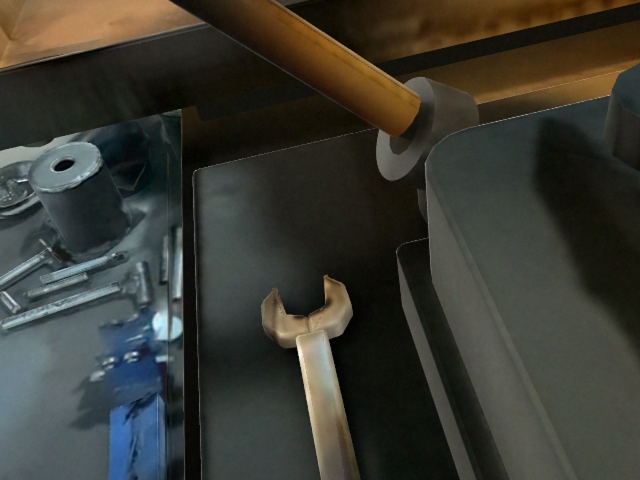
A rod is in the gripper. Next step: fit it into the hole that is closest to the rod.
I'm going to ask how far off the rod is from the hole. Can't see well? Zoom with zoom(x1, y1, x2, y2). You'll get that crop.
zoom(230, 0, 520, 290)
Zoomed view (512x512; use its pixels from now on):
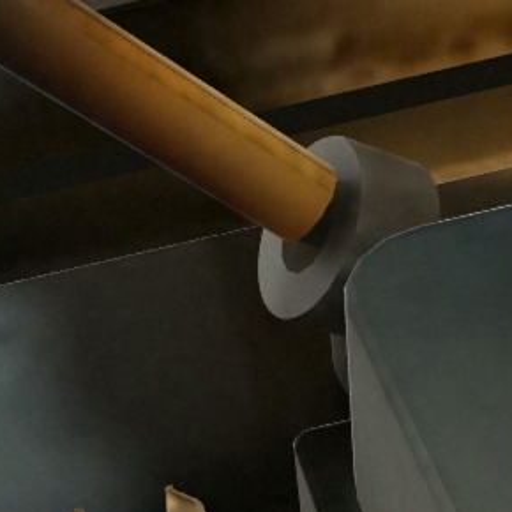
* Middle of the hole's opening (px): (306, 228)
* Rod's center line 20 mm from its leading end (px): (200, 136)
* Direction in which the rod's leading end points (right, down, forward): [0.83, 0.42, 0.37]
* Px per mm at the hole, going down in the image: 6.5
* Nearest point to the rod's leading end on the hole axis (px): (284, 221)
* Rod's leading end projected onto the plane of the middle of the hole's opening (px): (331, 211)
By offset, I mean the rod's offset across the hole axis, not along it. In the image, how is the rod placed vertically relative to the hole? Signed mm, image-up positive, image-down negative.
+3.5 mm
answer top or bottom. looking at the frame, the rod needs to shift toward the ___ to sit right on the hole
bottom
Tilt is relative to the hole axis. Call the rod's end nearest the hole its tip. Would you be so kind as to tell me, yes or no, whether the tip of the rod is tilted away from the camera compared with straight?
No
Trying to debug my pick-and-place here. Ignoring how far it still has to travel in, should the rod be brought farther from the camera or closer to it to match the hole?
Farther
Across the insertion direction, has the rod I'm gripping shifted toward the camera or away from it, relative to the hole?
It has shifted toward the camera.
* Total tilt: 14 degrees
